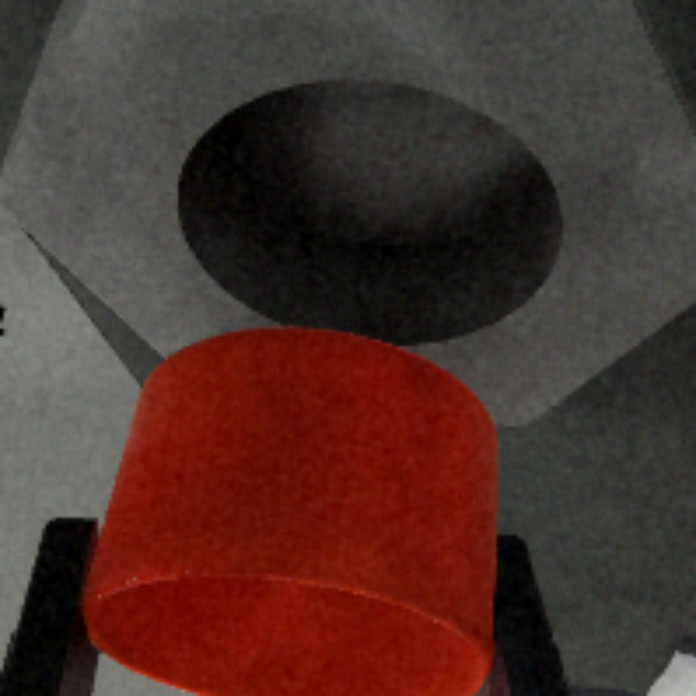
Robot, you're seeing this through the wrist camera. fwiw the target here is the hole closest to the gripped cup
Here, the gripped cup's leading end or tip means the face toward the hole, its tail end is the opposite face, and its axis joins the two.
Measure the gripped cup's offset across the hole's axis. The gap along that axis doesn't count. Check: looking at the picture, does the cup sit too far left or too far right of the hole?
Too far left

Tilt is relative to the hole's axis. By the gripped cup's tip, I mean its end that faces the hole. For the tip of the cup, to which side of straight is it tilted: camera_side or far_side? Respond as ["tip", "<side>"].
["tip", "camera_side"]

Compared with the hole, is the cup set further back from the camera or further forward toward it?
Further back

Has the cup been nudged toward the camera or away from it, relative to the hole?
Away from it

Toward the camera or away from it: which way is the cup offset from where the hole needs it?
Away
